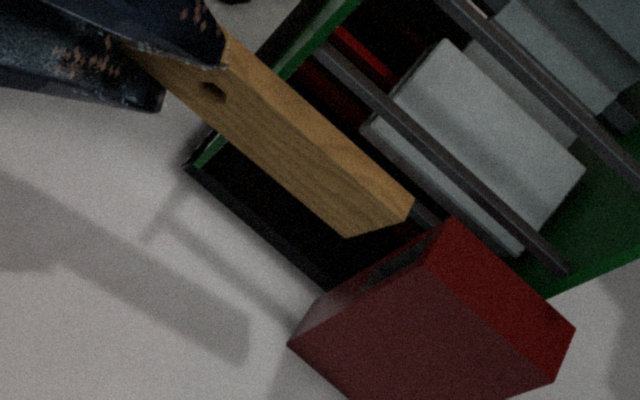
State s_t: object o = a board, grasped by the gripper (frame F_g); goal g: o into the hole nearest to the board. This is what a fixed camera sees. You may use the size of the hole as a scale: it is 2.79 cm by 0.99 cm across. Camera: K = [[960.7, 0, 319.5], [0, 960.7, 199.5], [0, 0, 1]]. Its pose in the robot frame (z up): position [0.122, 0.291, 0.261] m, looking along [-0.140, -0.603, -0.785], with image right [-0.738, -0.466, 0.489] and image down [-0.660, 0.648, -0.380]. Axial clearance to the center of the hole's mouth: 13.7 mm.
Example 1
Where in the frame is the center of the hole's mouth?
[394, 265]
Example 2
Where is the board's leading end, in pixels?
[380, 219]
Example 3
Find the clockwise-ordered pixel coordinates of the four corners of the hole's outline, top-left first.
[374, 269], [430, 235], [415, 260], [360, 293]
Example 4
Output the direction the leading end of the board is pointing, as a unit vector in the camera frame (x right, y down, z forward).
[0.72, 0.61, 0.34]
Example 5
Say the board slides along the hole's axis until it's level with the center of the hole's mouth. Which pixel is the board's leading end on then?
[417, 253]
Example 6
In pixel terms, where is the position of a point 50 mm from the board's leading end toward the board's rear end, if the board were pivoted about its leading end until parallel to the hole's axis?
[237, 91]
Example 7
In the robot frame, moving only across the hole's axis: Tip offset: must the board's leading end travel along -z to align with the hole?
yes
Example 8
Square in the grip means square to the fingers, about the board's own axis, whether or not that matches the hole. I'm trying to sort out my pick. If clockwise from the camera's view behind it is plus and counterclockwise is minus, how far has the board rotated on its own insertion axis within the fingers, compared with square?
5°
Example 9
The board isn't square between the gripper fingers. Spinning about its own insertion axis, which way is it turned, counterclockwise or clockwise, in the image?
clockwise
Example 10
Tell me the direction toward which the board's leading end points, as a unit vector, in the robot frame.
[-0.98, -0.15, -0.15]
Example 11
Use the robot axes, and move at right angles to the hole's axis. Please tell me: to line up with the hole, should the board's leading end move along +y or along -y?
-y
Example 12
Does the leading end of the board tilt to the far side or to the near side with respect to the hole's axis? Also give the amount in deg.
far side, 12°
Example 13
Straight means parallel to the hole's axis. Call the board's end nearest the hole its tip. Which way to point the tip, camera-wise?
Toward the camera.
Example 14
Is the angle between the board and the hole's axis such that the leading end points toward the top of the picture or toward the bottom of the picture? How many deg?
up, 1°
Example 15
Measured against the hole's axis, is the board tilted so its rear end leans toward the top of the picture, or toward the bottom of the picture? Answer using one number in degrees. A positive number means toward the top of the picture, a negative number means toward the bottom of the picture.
-1
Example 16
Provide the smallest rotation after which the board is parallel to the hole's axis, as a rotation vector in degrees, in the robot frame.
[0, 9, -8]
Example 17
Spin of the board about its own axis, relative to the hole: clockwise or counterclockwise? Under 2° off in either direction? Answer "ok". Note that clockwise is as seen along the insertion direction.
clockwise
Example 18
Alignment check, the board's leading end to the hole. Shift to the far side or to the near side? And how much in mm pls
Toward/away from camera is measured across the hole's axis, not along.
far side, 10.7 mm
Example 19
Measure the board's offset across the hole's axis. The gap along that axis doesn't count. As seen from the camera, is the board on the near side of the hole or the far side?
near
